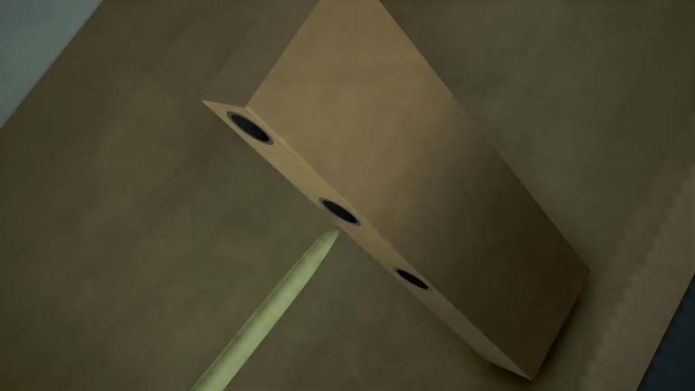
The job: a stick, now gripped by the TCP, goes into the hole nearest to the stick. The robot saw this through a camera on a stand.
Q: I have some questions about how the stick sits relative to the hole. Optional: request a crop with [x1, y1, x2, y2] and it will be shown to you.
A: [250, 160, 400, 310]
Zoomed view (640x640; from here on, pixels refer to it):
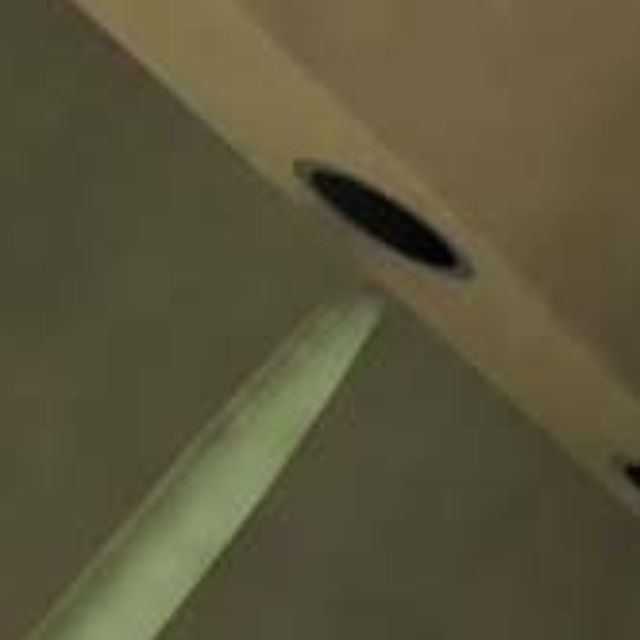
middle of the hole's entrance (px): [383, 220]
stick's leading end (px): [372, 287]
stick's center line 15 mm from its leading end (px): [232, 461]
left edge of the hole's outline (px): [310, 173]
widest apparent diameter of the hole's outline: 174 px
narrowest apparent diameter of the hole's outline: 39 px
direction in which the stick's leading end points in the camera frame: [0.55, -0.66, 0.51]
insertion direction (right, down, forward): [0.52, -0.82, 0.25]
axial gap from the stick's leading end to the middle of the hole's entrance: 4 mm
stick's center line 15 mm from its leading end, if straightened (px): [241, 493]

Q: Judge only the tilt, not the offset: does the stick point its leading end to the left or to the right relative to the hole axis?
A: right

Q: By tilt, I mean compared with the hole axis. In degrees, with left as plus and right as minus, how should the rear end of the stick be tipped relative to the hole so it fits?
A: -6°

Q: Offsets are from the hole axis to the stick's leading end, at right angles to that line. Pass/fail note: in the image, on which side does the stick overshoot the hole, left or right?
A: Right

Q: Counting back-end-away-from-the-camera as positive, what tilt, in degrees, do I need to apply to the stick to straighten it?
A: 17 degrees

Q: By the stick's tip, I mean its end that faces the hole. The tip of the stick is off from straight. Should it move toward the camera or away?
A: toward

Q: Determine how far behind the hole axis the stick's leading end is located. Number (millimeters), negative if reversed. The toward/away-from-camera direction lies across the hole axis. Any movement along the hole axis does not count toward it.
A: 2
